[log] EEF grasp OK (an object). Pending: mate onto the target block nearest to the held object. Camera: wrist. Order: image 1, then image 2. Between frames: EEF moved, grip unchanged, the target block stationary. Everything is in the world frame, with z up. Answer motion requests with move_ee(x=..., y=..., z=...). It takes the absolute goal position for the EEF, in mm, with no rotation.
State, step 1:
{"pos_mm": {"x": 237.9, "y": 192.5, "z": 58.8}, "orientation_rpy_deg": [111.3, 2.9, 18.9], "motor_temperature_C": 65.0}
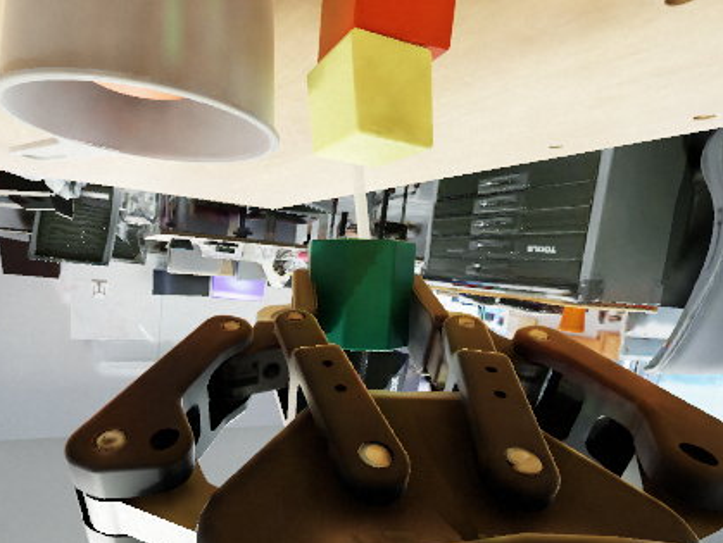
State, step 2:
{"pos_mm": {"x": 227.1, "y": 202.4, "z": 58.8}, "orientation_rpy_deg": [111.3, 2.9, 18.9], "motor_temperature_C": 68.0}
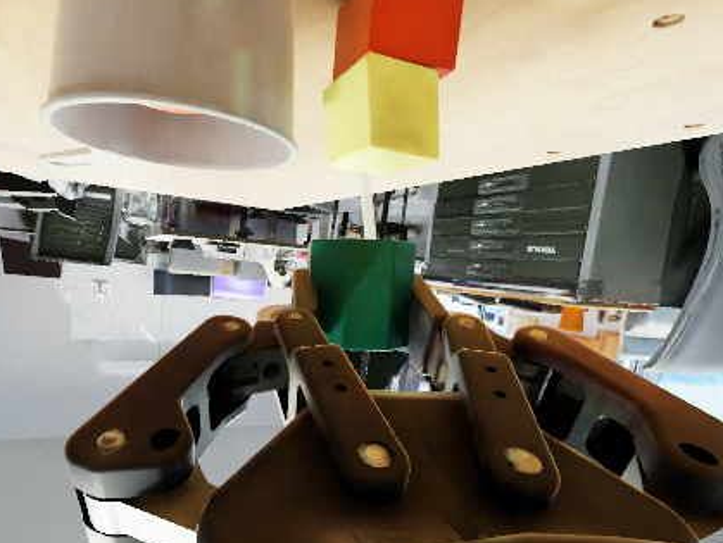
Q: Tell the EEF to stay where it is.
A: move_ee(x=227.1, y=202.4, z=58.8)
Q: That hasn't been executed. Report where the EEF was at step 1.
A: {"x": 237.9, "y": 192.5, "z": 58.8}
